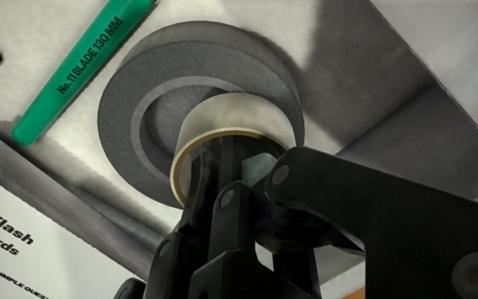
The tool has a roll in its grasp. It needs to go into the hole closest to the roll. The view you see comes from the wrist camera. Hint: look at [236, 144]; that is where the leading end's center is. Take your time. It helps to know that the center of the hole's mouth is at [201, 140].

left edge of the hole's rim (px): [139, 134]
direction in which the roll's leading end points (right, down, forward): [0.01, -0.58, 0.81]
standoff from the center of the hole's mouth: 2 mm
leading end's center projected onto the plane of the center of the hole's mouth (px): [236, 141]

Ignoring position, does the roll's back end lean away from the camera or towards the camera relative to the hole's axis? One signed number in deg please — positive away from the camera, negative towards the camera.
-1
